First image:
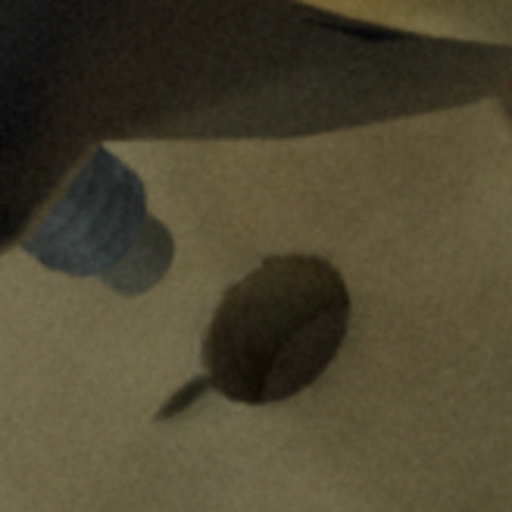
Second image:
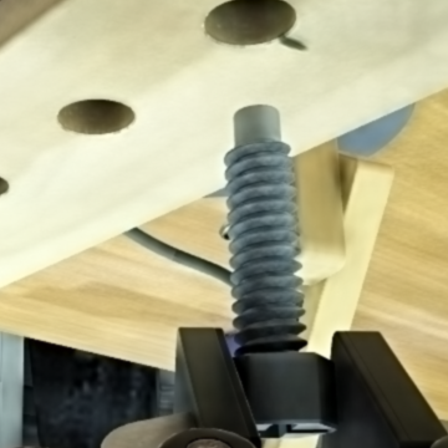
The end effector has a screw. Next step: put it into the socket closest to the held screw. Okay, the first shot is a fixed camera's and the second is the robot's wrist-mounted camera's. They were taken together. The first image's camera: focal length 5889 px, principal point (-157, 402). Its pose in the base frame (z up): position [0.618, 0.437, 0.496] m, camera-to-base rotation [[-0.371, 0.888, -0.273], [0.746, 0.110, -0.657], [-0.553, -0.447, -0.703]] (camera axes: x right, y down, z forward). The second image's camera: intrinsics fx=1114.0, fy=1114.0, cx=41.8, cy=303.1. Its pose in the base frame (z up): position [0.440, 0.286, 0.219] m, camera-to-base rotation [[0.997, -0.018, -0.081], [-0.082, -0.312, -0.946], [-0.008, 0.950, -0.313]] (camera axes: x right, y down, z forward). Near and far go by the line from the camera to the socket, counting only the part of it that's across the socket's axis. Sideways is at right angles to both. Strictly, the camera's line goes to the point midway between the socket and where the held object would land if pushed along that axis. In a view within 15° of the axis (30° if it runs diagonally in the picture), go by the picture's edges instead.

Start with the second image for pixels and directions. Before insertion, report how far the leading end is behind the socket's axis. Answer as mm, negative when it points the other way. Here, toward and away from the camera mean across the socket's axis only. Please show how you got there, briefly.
The second image: leading end at (256, 112), socket at (250, 23)
The first image: leading end at (142, 261), socket at (275, 328)
Let g be the gap along the axis, d the offset away from the second image's camera, and s the offset to the right in the second image
s ≈ 0.1 mm
In the second image it looks 14.0 mm out along the axis: 0.85 g + 0.53 d = 14.0
In the first image it looks 3.5 mm across the axis (down is positive): 0.56 d + 0.83 s = 3.5
Solving: g = 12.7 mm, d = 6.1 mm
So: 6.1
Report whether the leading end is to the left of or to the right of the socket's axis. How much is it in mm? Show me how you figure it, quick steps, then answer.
Leading end at (256, 112), socket at (250, 23)
Gap along the axis ≈ 12.8 mm
Pushed straight in, it lands at (252, 42)
Its miss has a component of 0.8 px to the right
Scale that way ≈ 6.33 px/mm
Offset = 0.8 / 6.33 = 0.1 mm
So: Right, 0.1 mm
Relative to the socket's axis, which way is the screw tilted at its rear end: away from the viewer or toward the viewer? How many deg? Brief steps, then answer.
Leading end at (256, 112)
50 mm back along its center line: (275, 423)
If it were straight, that would be at (273, 419)
The difference has a component of 5.0 px away from the viewer
At about 1.42 px/mm, that's 5.0 / 1.42 = 3.5 mm
Its rear end leans asin(3.5 / 50) = 4° that way, so its leading end points toward the viewer
So: Away, 4°
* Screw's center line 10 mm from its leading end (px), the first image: (74, 206)
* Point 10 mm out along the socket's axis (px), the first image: (216, 274)
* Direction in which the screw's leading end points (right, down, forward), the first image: [0.61, 0.44, 0.66]
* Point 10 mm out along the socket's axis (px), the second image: (253, 78)
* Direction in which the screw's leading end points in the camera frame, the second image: [-0.01, -0.97, 0.25]
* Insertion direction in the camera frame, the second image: [0.01, -0.95, 0.31]
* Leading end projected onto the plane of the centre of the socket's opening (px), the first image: (218, 330)
